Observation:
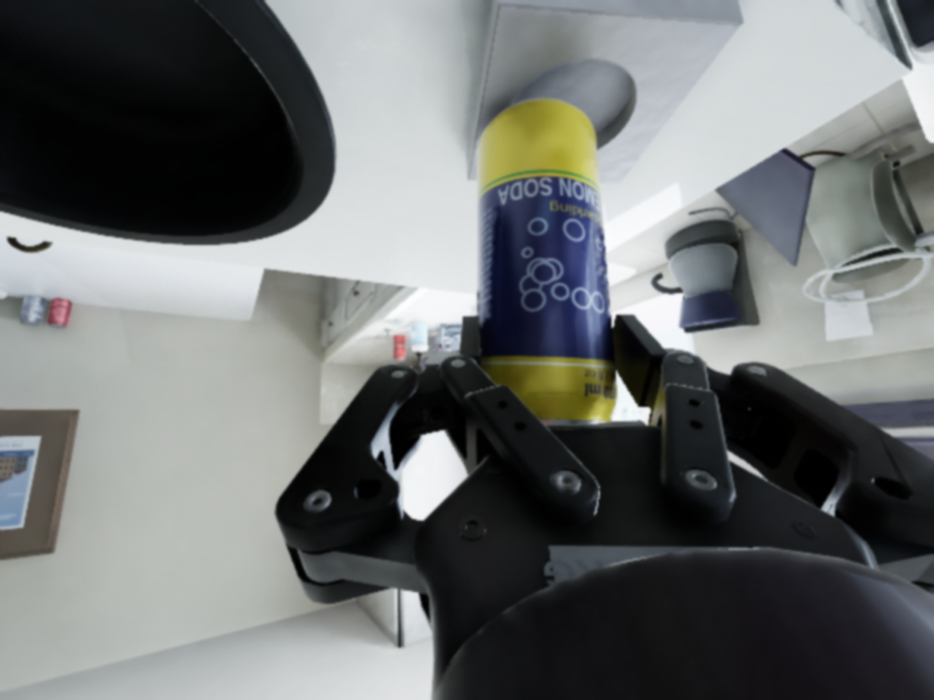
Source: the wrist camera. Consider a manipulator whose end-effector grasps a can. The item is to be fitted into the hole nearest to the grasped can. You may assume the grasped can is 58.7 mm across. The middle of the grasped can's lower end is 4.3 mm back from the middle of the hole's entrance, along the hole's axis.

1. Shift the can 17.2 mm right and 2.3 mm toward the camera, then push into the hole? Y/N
No. Swing the can's back end 3 degrees right, pivoting on its leading end. Then make that move, and guide it straight in.
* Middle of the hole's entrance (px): [568, 119]
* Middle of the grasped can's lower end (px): [534, 139]
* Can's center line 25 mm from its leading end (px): [536, 181]
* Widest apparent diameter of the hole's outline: 140 px
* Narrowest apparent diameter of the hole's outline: 94 px
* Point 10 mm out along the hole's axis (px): [570, 136]
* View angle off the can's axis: 48 degrees
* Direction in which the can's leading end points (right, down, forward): [0.01, -0.97, 0.24]
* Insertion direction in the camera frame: [-0.05, -0.97, 0.22]
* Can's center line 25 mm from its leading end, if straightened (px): [539, 181]
